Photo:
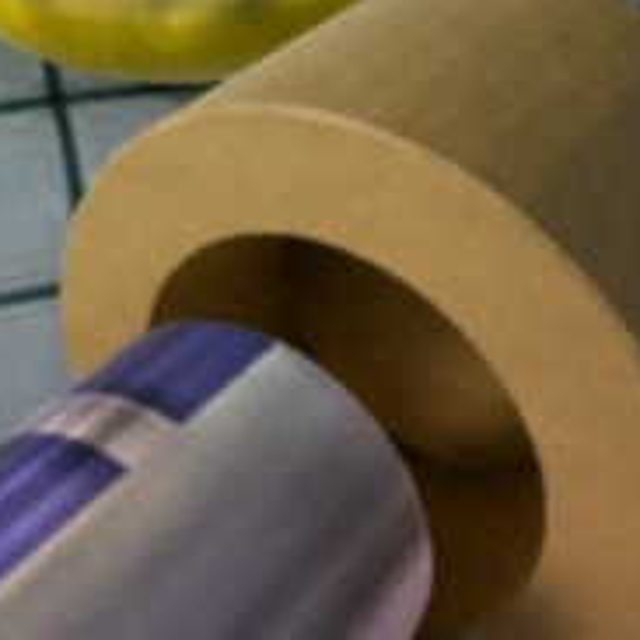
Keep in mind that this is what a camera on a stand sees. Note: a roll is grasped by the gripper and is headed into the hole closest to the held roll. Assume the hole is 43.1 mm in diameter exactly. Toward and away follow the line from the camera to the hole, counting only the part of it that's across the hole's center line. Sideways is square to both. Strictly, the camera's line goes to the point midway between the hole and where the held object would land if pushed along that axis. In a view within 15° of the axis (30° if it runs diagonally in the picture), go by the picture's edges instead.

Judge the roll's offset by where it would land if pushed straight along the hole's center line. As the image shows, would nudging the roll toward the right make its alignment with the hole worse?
No

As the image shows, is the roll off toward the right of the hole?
No

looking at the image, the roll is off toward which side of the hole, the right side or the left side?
the left side

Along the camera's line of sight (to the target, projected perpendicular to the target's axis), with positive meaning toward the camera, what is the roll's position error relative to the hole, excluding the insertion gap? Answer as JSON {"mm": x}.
{"mm": -9.2}

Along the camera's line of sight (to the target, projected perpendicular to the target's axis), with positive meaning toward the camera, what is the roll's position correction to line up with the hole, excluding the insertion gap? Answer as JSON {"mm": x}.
{"mm": 9.2}

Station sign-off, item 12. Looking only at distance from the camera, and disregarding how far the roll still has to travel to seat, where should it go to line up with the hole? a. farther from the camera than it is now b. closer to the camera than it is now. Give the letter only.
b
